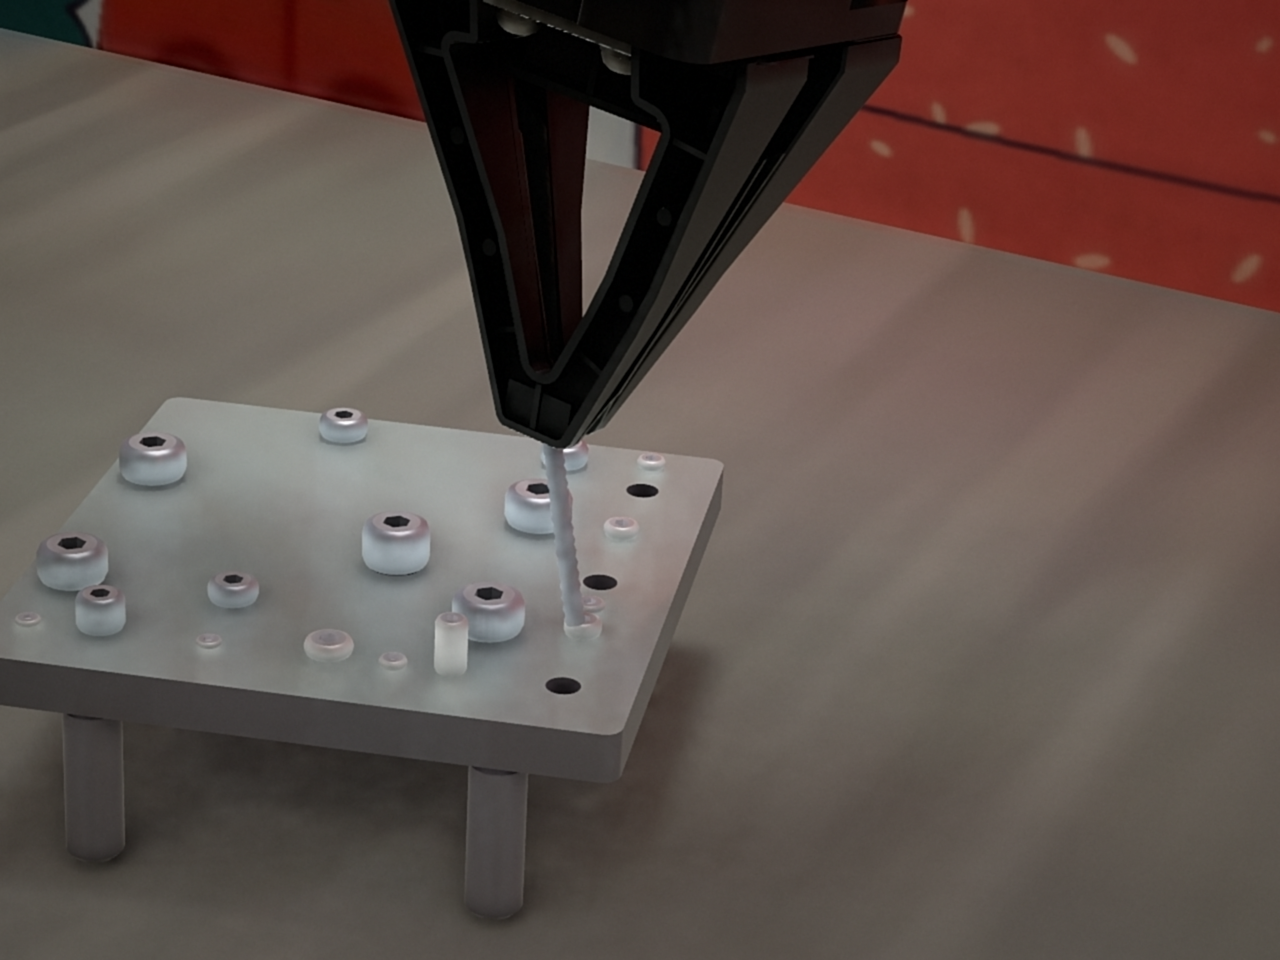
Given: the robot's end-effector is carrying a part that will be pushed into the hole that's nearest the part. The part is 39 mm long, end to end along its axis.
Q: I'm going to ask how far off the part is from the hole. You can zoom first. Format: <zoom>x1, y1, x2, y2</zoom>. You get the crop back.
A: <zoom>420, 450, 740, 770</zoom>
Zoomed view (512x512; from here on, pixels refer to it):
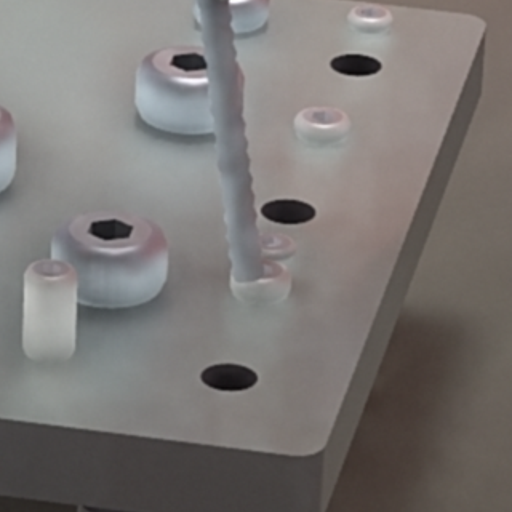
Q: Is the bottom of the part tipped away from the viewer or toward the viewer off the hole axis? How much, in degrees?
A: toward, 16°
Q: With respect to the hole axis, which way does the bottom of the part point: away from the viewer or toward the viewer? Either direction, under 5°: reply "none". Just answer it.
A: toward
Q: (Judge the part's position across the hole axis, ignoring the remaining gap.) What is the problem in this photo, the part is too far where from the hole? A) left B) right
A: B
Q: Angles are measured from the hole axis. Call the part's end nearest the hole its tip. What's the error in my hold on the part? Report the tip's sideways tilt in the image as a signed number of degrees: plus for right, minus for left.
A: 10°
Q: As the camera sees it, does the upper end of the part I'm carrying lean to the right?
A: No
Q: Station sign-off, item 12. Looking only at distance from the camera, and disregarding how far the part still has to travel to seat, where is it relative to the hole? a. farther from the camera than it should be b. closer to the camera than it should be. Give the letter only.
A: b
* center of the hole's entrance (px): (229, 377)
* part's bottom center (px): (248, 279)
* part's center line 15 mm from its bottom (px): (230, 136)
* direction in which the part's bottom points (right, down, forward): [0.12, 0.98, 0.14]
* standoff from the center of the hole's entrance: 12 mm
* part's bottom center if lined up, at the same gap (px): (234, 272)
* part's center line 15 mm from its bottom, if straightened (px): (254, 148)
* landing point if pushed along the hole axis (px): (243, 384)
